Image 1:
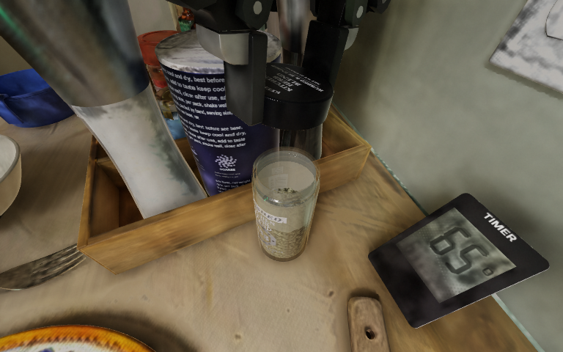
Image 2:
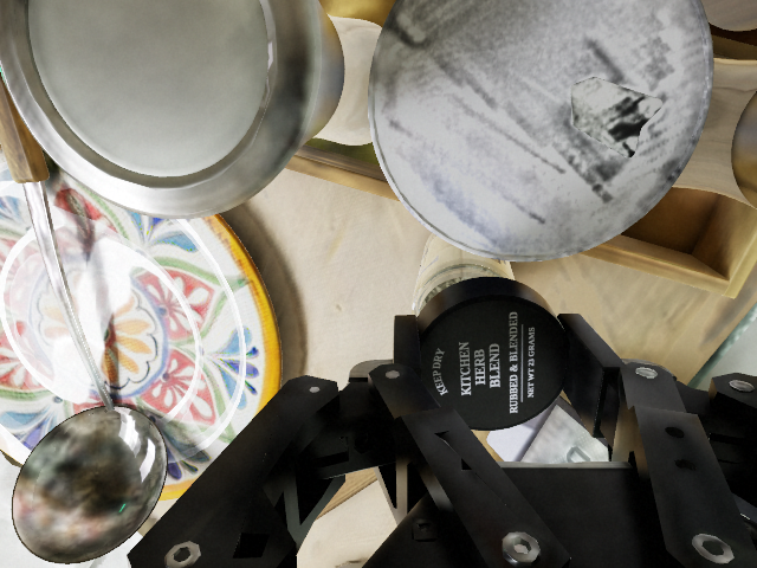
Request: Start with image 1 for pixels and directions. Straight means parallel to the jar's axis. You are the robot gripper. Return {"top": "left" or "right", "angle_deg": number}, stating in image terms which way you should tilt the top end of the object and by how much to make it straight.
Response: {"top": "left", "angle_deg": 8}

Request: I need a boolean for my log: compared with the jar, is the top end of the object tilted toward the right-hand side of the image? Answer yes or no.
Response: yes

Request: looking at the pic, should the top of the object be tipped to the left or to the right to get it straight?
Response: left

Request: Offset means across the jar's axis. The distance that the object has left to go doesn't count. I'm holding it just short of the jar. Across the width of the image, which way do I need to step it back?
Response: To the right.

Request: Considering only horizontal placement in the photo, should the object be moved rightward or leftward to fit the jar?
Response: It should be moved rightward.

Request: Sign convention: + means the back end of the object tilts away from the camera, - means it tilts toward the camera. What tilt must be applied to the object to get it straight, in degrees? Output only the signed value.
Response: -3

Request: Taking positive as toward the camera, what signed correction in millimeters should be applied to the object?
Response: +10.3 mm
